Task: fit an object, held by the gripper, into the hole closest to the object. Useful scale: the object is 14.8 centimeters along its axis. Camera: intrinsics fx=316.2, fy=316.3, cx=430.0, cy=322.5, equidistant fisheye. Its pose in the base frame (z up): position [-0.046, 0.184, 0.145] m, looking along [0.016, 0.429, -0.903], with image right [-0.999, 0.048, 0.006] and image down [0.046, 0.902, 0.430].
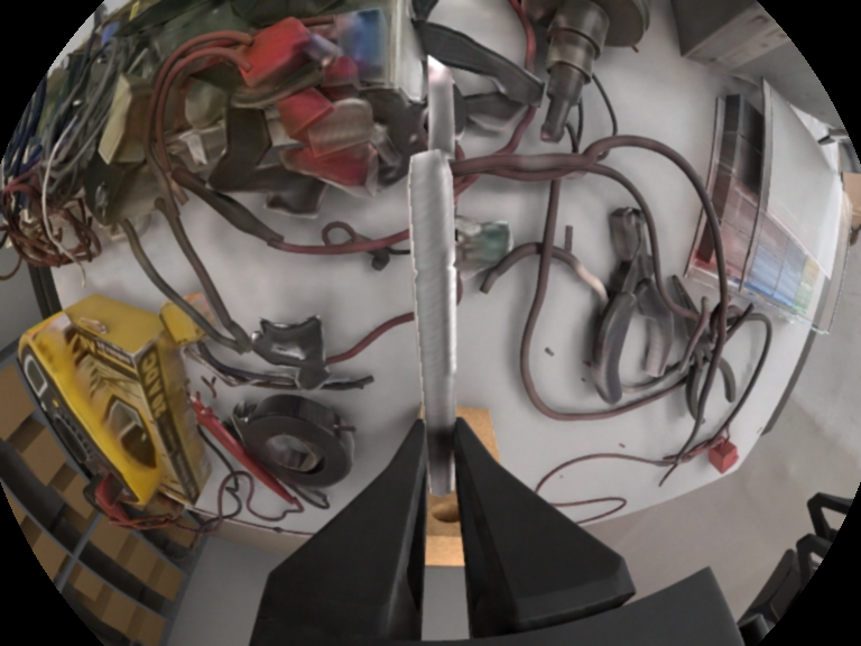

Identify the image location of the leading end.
(441, 492)

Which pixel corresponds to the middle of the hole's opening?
(448, 512)

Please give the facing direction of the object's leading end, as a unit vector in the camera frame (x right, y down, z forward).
[0.04, 0.86, 0.51]

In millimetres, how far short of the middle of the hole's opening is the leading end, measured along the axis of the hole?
2.7 mm

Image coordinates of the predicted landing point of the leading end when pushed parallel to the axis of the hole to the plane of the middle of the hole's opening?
(440, 495)

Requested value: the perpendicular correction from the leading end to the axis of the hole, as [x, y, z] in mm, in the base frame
[-3.2, 0.7, 8.9]

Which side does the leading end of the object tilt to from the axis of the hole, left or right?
right

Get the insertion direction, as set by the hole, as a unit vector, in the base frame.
[0.21, 0.98, 0.00]

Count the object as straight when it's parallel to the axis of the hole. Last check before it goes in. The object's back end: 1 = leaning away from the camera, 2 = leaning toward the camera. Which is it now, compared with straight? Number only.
2

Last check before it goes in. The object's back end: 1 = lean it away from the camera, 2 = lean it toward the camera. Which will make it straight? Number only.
1

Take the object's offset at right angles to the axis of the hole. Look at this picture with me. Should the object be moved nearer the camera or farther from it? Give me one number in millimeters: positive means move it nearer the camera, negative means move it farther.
+7.4 mm

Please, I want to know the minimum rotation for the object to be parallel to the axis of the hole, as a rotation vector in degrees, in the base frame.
[5, -1, -11]
